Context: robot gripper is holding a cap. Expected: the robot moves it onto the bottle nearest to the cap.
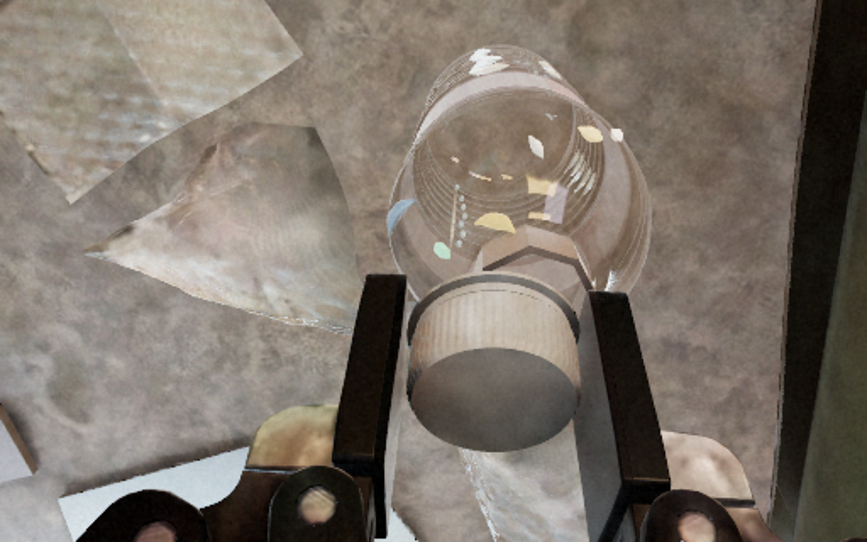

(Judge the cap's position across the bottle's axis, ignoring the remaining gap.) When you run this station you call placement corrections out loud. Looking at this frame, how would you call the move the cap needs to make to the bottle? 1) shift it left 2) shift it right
2
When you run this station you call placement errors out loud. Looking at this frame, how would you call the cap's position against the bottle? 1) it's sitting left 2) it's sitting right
1
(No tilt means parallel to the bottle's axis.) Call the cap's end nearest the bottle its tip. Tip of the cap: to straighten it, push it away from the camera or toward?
Away
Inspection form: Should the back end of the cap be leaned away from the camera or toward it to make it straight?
The back end should be leaned 18° toward the camera.
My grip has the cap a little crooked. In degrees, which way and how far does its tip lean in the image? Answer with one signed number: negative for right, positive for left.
-3°
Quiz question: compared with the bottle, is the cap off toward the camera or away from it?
Away from it
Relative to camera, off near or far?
Far
